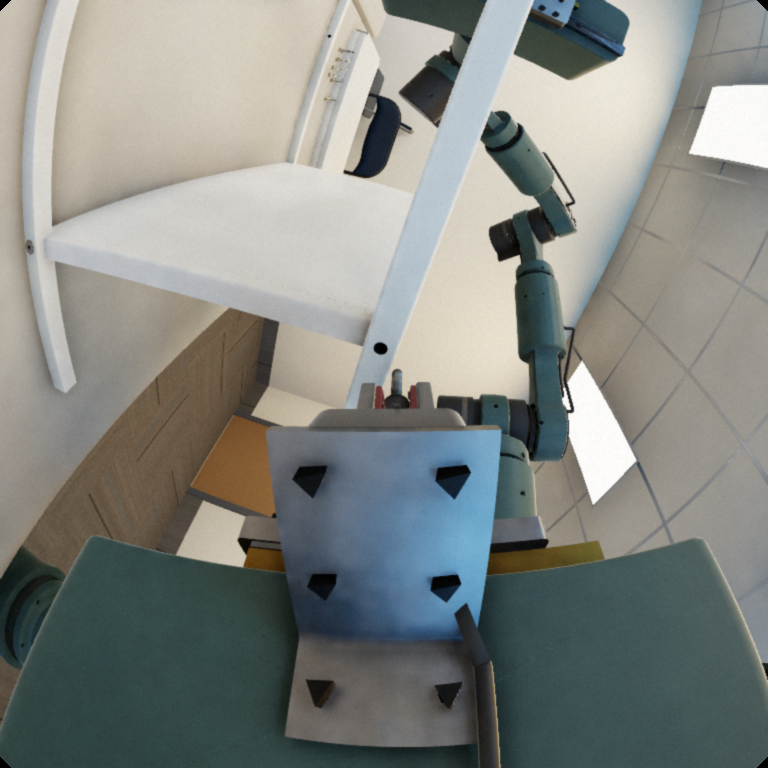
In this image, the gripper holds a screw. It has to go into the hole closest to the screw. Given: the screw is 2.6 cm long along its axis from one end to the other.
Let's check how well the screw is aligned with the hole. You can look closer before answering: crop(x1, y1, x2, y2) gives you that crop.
crop(330, 300, 450, 420)
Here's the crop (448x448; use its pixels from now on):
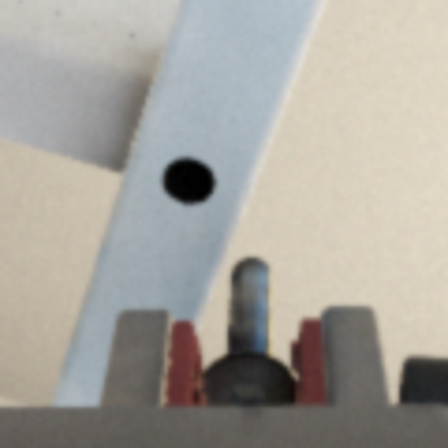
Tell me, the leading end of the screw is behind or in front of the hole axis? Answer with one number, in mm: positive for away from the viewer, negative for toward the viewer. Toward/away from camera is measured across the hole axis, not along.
6
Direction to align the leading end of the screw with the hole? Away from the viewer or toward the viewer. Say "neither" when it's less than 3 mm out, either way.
toward
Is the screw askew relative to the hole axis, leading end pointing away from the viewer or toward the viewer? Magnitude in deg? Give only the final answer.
5° away
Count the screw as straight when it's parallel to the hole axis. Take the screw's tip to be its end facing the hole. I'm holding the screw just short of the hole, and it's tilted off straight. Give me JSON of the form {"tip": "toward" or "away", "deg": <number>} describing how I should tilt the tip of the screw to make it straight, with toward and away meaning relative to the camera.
{"tip": "toward", "deg": 5}
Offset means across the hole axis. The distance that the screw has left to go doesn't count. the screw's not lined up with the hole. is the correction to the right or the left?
to the left
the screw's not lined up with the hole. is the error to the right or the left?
to the right
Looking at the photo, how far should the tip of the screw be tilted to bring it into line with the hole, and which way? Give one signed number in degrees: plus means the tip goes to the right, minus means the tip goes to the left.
3°
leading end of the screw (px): (251, 272)
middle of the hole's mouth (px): (188, 181)
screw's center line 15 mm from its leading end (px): (249, 340)
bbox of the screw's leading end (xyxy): [231, 254, 271, 290]
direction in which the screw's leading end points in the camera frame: [0.05, -0.51, 0.86]
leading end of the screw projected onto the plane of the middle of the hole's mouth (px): (256, 240)
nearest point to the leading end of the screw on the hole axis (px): (181, 211)
